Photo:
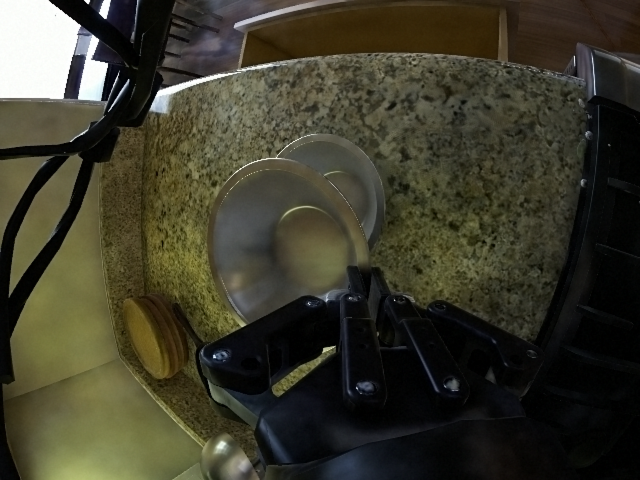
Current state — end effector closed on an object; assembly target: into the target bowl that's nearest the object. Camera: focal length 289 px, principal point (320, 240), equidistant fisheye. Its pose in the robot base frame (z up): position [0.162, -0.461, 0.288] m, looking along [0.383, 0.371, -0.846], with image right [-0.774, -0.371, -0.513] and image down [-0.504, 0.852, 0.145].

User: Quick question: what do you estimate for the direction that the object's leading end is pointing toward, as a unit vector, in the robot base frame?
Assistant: [0.02, -0.02, -1.00]

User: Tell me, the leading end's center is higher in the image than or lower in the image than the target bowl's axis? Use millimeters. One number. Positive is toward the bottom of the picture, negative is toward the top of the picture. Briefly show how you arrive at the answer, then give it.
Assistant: Leading end at (309, 249), target bowl at (315, 205)
Gap along the axis ≈ 46.5 mm
Pushed straight in, it lands at (336, 241)
Its miss has a component of 39.3 px toward the bottom of the picture
Scale that way ≈ 1.04 px/mm
Offset = 39.3 / 1.04 = 37.8 mm
=> 37.8

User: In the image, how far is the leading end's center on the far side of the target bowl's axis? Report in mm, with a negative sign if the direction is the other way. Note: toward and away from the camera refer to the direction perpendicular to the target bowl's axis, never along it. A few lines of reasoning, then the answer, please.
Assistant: Leading end at (309, 249), target bowl at (315, 205)
Gap along the axis ≈ 46.5 mm
Pushed straight in, it lands at (336, 241)
Its miss has a component of 14.0 px nearer to the camera
Scale that way ≈ 0.9 px/mm
Offset = 14.0 / 0.9 = 15.6 mm
=> -15.6

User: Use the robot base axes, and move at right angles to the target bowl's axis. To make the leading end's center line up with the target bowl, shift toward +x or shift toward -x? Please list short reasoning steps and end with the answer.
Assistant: Move toward the bottom of the picture ≈ -37.6 mm, along [-0.62, 0.79, 0.00]
Move further from the camera ≈ 15.5 mm, along [0.79, 0.62, 0.00]
x: -37.6 × -0.62 + 15.5 × 0.79 = 35.6 mm
=> +x

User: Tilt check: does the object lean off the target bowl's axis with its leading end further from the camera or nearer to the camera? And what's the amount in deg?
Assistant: 0 degrees

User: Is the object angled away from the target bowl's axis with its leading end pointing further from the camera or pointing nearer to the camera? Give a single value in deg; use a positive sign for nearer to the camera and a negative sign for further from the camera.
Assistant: 0

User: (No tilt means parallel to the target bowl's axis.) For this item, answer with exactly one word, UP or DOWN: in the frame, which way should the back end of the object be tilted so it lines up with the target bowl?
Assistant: UP

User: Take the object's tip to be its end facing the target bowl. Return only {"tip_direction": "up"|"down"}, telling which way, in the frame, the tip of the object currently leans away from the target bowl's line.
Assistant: {"tip_direction": "up"}

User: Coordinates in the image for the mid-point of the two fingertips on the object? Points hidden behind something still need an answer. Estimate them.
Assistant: (361, 280)

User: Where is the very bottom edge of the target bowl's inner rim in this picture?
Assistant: (327, 268)

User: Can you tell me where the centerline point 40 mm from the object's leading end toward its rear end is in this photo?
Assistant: (279, 261)

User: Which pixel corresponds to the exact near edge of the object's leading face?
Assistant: (351, 243)

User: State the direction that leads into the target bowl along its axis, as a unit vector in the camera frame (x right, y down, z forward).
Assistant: [0.51, -0.15, 0.85]

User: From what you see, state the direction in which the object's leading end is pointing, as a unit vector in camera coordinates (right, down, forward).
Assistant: [0.50, -0.17, 0.85]

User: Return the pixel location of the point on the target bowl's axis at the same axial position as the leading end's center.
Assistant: (285, 207)
